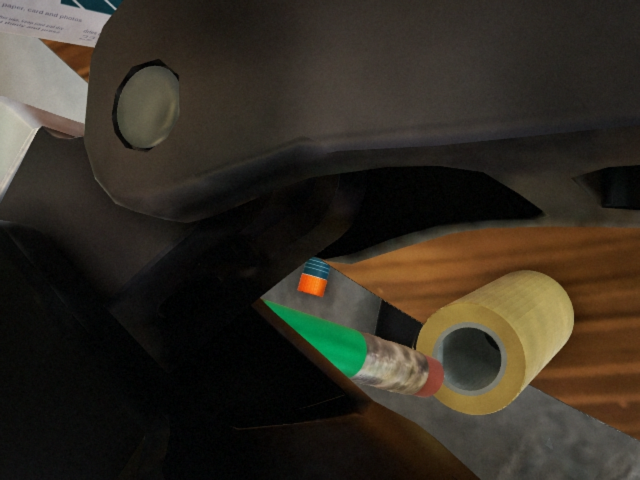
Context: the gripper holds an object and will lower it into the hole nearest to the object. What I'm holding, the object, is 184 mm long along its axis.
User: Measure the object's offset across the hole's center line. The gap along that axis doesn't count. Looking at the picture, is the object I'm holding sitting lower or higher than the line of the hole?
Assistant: higher

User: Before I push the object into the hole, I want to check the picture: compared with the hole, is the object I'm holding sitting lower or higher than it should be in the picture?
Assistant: higher

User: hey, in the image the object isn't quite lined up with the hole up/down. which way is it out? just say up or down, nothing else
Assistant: up

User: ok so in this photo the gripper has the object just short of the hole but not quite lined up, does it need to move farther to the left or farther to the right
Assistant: farther to the right

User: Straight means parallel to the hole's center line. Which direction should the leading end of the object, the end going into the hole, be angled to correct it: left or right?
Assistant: left

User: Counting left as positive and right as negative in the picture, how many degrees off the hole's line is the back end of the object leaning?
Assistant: 16.8°

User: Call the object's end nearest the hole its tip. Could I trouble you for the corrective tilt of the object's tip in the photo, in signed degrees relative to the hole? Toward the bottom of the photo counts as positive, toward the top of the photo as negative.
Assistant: -21.1°

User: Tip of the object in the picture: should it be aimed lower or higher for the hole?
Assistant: higher
